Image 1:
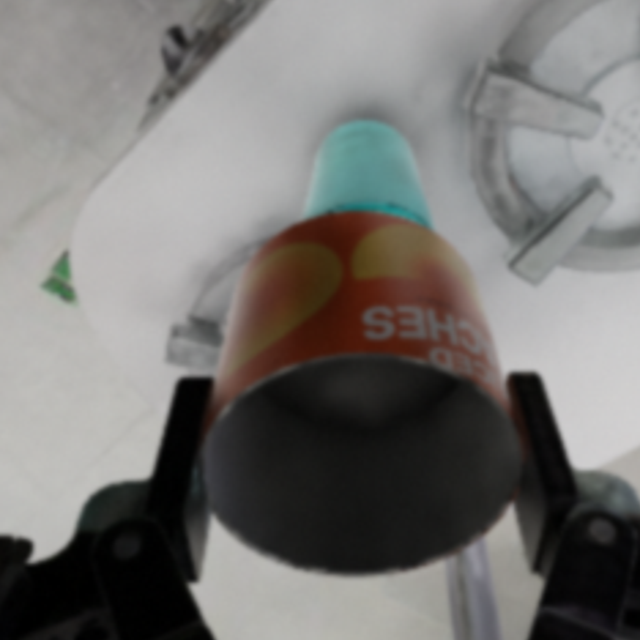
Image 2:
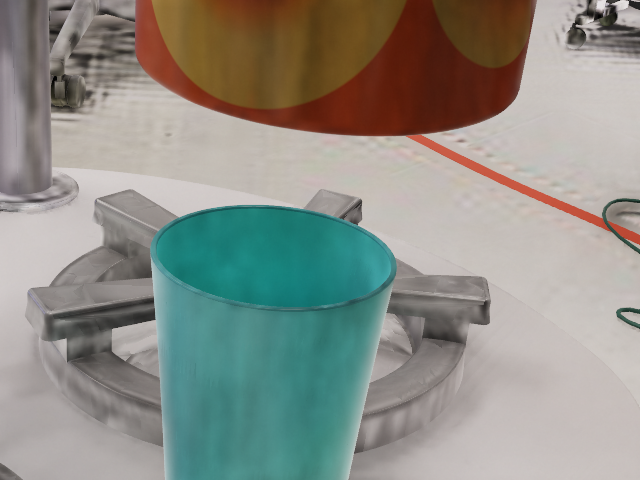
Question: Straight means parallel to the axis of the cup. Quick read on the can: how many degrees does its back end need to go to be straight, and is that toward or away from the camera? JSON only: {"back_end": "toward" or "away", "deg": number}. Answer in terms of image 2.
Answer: {"back_end": "away", "deg": 4}
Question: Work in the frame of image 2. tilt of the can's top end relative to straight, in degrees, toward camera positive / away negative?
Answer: +4°
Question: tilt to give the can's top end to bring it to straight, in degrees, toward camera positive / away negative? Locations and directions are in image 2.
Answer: -4°
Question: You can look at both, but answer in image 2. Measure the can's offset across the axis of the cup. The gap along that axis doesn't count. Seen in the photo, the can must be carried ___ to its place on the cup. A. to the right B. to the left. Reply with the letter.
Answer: B
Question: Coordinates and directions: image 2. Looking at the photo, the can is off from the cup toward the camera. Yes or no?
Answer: Yes
